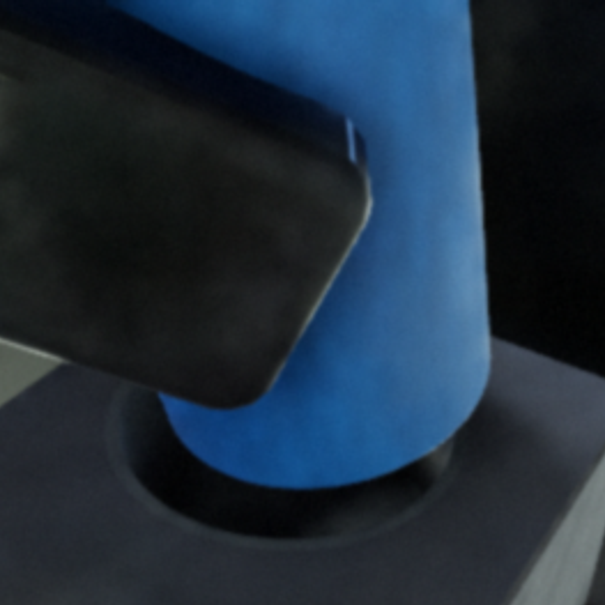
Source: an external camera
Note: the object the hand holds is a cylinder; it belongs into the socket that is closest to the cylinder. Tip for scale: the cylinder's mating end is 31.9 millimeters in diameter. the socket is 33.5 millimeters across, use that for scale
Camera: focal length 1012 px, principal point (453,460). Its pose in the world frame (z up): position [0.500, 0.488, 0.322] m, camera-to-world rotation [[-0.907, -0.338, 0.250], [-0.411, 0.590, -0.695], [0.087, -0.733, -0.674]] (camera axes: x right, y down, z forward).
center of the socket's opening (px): (290,418)
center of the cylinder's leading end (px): (329,372)
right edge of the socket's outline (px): (455,417)
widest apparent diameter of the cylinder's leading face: 326 px
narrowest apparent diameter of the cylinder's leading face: 211 px
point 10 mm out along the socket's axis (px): (288,337)
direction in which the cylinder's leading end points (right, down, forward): [0.09, 0.69, 0.72]
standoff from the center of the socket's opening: 6.4 mm
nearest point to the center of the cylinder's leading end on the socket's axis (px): (289,367)
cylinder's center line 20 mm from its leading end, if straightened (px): (330,181)

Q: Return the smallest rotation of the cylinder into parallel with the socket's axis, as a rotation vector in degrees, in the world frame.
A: [8, -8, 0]

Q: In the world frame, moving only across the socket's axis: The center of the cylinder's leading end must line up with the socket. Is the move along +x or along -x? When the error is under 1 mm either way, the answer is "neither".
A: +x

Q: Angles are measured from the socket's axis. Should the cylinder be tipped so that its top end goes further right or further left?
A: right

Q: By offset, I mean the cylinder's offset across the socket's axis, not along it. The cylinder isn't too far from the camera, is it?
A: No, it isn't.

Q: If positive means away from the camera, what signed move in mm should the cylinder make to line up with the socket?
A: +0.7 mm

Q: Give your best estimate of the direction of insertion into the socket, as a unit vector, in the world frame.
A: [0.00, 0.00, -1.00]

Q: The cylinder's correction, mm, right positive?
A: -3.8 mm

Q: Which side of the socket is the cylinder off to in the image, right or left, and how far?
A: Right, 3.8 mm

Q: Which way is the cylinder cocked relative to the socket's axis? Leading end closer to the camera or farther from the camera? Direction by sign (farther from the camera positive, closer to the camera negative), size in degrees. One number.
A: 3

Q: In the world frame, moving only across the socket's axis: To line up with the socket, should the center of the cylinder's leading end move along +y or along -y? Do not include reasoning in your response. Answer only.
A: +y
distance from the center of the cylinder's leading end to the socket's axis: 3.9 mm
